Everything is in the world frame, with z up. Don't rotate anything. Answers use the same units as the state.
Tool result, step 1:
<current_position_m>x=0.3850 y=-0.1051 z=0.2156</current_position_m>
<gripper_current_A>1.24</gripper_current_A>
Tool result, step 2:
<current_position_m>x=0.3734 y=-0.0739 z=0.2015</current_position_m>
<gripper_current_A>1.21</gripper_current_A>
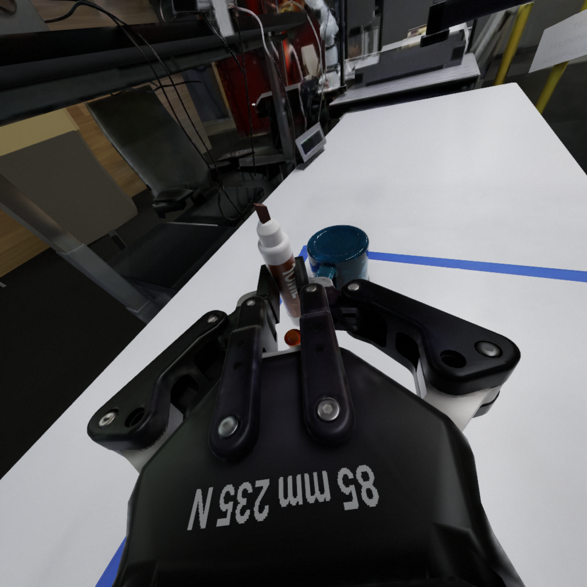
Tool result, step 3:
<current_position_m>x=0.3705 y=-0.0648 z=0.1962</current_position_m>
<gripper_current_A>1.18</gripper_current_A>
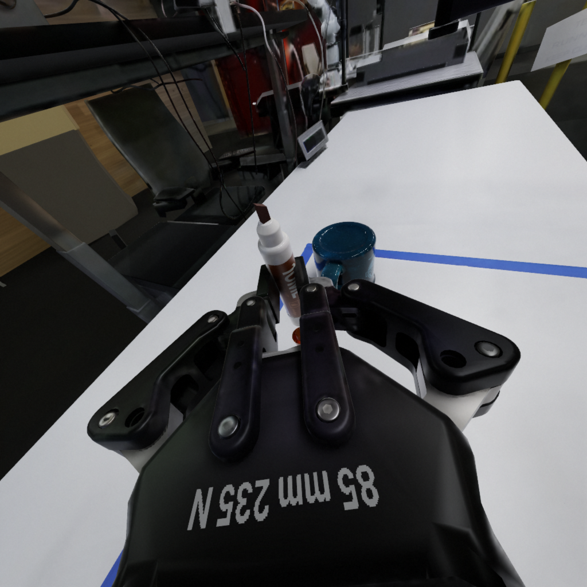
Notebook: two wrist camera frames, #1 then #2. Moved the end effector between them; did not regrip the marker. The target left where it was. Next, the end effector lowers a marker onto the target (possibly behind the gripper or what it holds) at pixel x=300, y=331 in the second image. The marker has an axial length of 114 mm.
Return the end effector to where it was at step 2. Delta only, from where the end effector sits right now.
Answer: x=0.0029 y=-0.0091 z=0.0053
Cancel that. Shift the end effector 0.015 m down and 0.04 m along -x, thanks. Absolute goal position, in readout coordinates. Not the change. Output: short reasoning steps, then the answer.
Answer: Now at x=0.3705 y=-0.0648 z=0.1962
Move by x=-0.0400 y=0.0000 z=-0.0150
x: 0.3705 - 0.0400 = 0.3305
y: -0.0648 + 0.0000 = -0.0648
z: 0.1962 - 0.0150 = 0.1812
=> x=0.3305 y=-0.0648 z=0.1812
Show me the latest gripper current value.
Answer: 1.18 A
